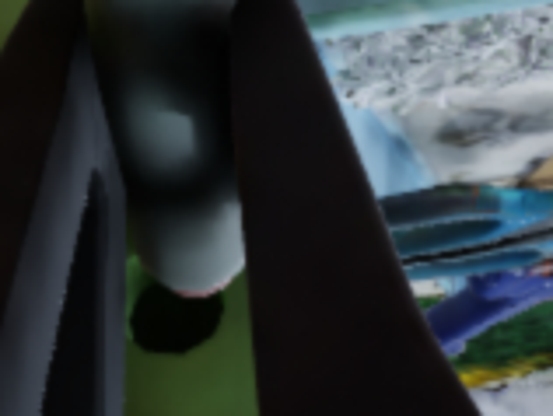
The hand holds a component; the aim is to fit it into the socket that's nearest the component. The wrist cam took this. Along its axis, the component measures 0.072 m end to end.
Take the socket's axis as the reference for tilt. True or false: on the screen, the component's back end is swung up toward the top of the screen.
True

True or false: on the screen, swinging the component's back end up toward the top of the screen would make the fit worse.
True

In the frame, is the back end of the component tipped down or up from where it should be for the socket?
up

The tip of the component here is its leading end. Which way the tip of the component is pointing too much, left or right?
It points too much to the right.

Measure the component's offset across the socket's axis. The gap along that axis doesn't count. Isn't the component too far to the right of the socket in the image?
Yes

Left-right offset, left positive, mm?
-3.2 mm

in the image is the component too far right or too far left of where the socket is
too far right

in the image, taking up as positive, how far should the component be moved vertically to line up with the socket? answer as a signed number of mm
-2.6 mm
